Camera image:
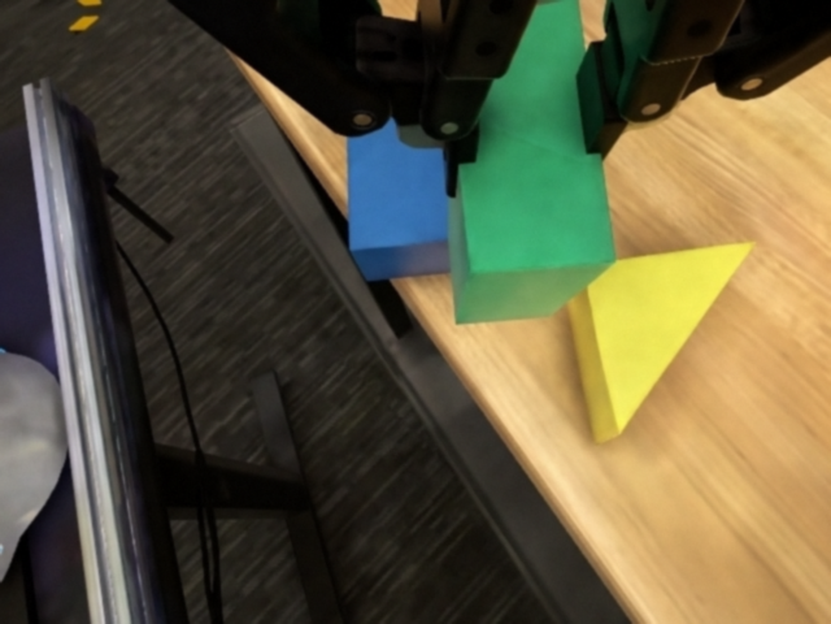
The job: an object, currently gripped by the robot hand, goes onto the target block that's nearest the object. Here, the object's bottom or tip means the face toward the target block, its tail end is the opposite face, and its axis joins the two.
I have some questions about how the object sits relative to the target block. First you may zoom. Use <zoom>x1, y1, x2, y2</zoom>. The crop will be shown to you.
<zoom>320, 0, 810, 490</zoom>
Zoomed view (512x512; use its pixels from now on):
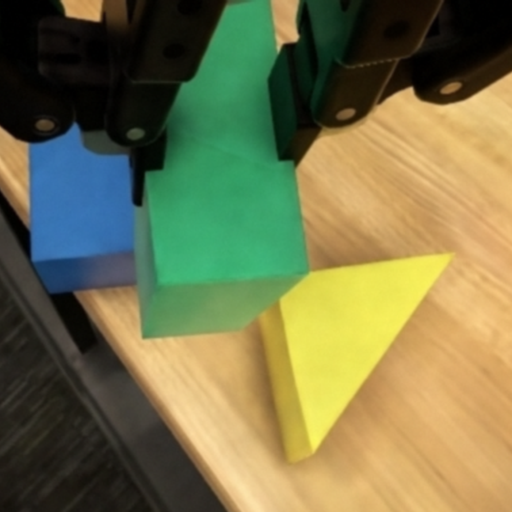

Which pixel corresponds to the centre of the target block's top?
(108, 181)

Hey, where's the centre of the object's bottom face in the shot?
(172, 146)

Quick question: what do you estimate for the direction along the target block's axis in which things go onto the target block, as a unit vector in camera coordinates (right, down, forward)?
[0.13, 0.34, 0.93]

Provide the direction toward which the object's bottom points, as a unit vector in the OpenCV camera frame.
[0.03, 0.19, 0.98]

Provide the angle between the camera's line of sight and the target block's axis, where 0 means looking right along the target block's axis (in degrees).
35

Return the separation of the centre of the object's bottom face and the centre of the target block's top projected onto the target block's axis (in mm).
36.7

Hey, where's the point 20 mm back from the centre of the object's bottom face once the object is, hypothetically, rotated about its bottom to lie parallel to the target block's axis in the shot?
(171, 111)

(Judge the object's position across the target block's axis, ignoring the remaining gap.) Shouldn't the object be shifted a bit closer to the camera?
No

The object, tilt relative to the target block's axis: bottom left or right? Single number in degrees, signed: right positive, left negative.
-5

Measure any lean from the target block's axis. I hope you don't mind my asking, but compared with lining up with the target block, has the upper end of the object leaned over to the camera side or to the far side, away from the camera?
Camera side

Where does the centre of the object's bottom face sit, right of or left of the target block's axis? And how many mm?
28.6 mm right
